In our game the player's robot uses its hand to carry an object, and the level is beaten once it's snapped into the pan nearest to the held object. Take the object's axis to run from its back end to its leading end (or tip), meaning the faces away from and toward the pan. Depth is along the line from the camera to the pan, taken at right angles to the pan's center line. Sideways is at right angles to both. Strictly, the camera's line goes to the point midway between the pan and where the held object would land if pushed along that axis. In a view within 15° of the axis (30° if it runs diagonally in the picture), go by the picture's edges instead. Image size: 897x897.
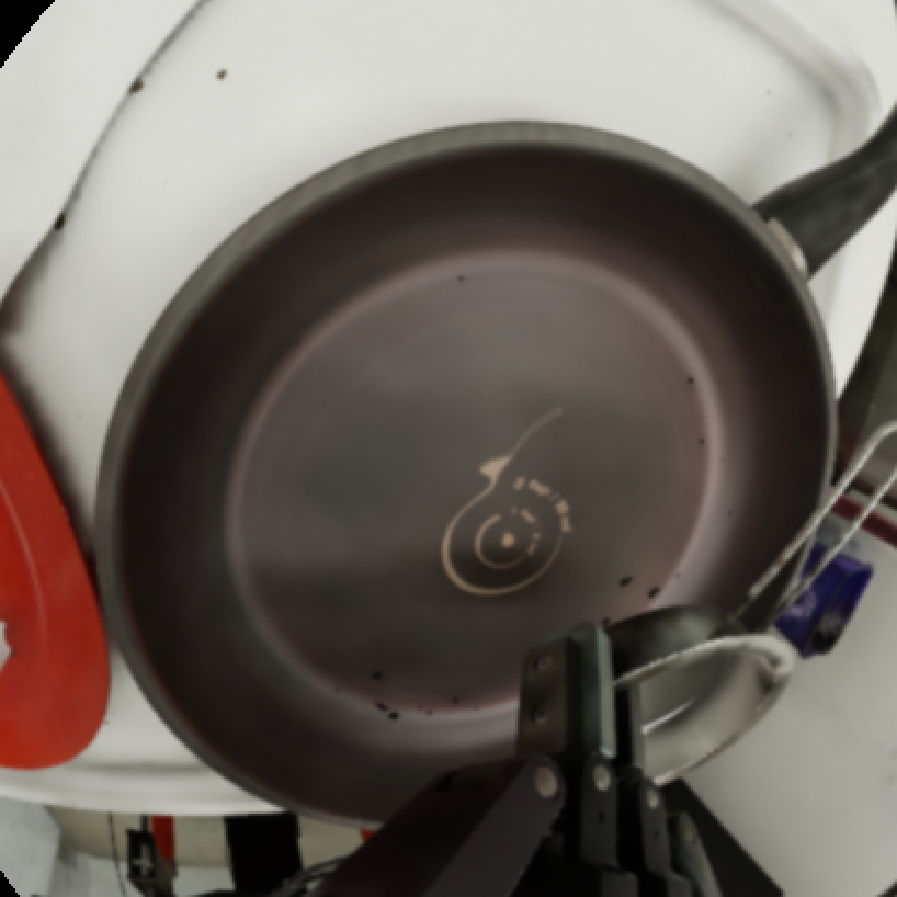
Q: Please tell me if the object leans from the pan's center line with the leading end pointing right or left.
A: right

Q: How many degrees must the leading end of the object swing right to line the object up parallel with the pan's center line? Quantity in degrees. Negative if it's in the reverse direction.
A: -12

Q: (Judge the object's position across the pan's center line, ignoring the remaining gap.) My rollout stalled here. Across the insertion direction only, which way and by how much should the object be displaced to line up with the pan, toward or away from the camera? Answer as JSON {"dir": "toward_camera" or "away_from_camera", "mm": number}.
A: {"dir": "toward_camera", "mm": 22.5}

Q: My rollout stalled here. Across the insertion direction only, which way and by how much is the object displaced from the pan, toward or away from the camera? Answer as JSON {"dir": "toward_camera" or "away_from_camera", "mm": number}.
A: {"dir": "away_from_camera", "mm": 22.5}
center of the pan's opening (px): (567, 611)
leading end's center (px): (634, 682)
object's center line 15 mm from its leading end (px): (651, 715)
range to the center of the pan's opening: 17.8 cm
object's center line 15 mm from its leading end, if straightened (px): (658, 710)
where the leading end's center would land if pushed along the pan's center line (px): (596, 635)
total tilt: 12°
